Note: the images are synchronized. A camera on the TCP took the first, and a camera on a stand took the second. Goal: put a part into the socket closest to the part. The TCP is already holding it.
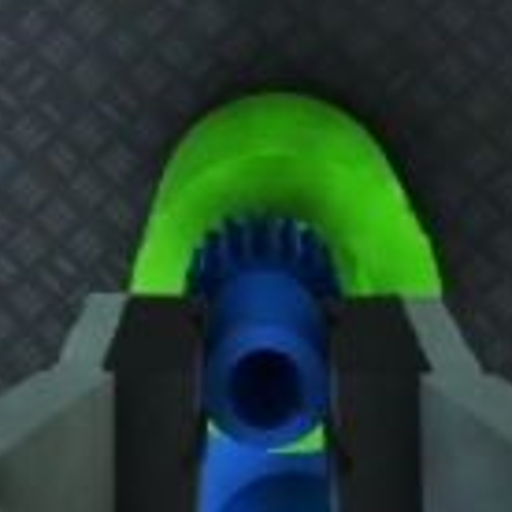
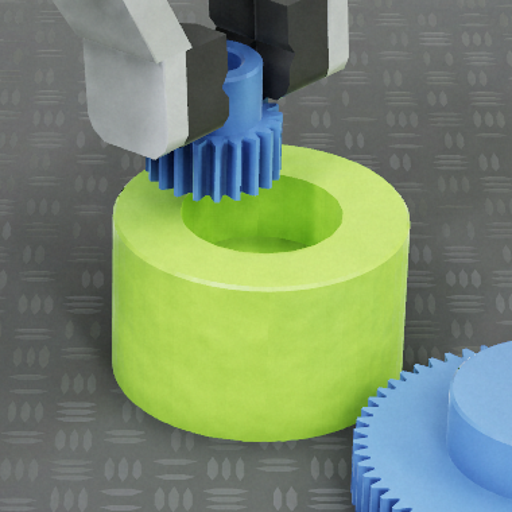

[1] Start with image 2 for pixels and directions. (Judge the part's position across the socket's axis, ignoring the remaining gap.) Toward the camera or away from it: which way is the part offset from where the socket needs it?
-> Away
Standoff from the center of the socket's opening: 6.4 mm
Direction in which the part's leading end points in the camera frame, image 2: [-0.03, 0.86, 0.50]
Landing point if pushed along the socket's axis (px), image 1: [261, 256]
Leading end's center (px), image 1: [262, 281]
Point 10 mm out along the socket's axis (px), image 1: [289, 350]
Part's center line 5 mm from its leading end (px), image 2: [213, 142]
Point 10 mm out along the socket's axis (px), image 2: [263, 159]
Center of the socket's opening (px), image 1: [285, 304]
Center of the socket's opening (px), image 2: [261, 212]

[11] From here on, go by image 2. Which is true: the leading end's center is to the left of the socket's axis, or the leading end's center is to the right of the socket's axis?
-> Left

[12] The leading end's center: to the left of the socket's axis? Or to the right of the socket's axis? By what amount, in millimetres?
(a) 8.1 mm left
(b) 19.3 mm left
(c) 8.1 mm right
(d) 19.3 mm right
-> a
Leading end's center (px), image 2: [213, 169]
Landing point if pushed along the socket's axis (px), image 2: [212, 203]

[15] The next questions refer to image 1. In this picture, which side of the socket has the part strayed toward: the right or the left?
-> It has strayed toward the left.

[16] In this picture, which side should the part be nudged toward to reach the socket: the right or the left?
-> It should be nudged toward the right.

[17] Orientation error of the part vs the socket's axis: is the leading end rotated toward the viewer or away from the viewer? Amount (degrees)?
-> Away, 1°

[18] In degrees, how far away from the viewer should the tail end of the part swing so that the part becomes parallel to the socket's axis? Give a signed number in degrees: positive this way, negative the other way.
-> 1
